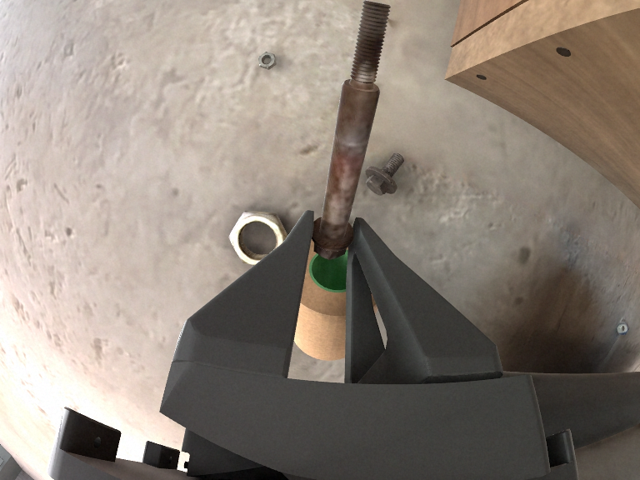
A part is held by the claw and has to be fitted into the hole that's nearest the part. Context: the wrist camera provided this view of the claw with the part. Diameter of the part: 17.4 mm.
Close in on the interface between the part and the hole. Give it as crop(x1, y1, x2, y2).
crop(210, 100, 440, 330)
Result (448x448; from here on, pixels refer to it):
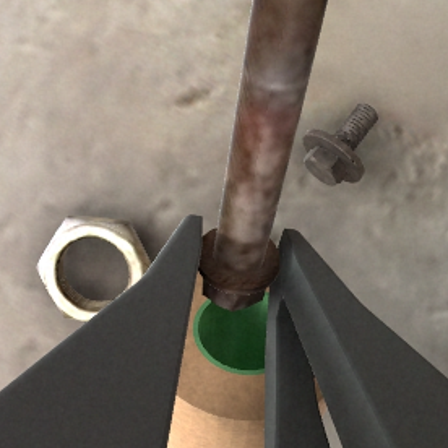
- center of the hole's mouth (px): (247, 328)
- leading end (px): (232, 286)
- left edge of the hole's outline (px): (198, 323)
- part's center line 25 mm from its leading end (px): (249, 201)
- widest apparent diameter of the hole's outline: 98 px
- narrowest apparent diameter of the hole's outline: 79 px
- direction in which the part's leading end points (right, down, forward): [-0.10, 0.63, 0.77]
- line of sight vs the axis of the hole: 35.9 degrees
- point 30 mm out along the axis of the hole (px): (259, 237)
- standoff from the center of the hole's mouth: 14.1 mm
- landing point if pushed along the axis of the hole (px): (228, 325)
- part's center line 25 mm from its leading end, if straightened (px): (240, 197)

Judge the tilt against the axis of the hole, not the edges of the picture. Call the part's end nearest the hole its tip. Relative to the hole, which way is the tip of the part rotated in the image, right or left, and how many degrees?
Left, 4.0 degrees

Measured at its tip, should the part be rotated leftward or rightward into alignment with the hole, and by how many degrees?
Rightward, 4.0°

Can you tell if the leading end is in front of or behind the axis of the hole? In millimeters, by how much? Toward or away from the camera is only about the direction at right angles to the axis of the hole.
0.5 mm behind
